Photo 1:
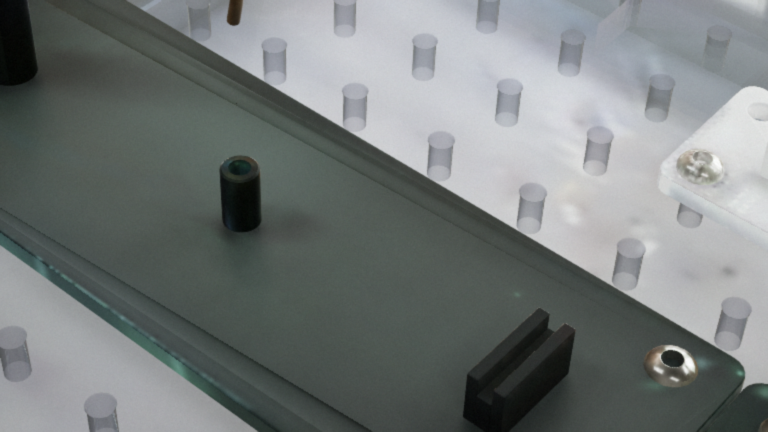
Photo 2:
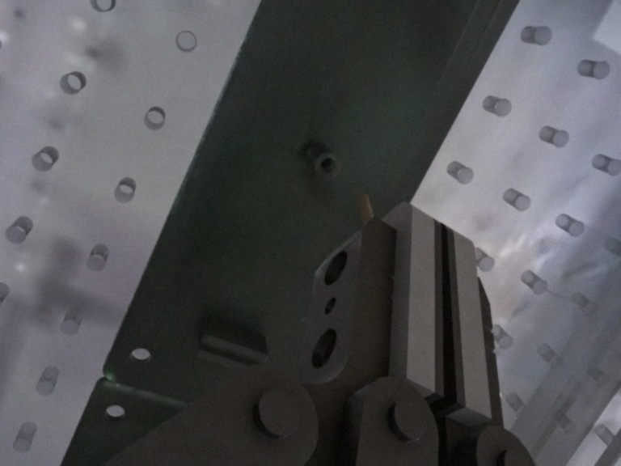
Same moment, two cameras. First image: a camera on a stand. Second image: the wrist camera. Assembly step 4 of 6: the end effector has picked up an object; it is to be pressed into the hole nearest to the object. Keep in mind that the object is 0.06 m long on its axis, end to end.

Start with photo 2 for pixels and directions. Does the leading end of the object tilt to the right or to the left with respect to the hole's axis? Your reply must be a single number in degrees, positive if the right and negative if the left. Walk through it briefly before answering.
Leading end at (362, 197)
10 mm back along its center line: (368, 218)
If it were straight, that would be at (373, 210)
The difference has a component of 4.8 px to the left
At about 4.34 px/mm, that's 4.8 / 4.34 = 1.1 mm
Its rear end leans asin(1.1 / 10) = 6° that way, so its leading end points to the right
Answer: 6

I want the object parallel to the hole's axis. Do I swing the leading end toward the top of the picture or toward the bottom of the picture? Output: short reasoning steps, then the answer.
Leading end at (362, 197)
10 mm back along its center line: (368, 218)
If it were straight, that would be at (373, 210)
The difference has a component of 8.1 px toward the bottom of the picture
At about 4.23 px/mm, that's 8.1 / 4.23 = 1.9 mm
Its rear end leans asin(1.9 / 10) = 11° that way, so its leading end points toward the top of the picture
Answer: down
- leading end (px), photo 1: (233, 21)
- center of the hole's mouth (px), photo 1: (239, 167)
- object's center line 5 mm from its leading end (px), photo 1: (236, 2)
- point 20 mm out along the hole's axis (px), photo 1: (236, 88)
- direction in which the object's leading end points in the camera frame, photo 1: [-0.19, 0.59, 0.78]
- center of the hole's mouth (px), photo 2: (328, 165)
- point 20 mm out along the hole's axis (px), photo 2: (343, 183)
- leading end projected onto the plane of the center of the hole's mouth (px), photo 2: (333, 163)
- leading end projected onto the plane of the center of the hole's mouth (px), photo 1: (239, 161)
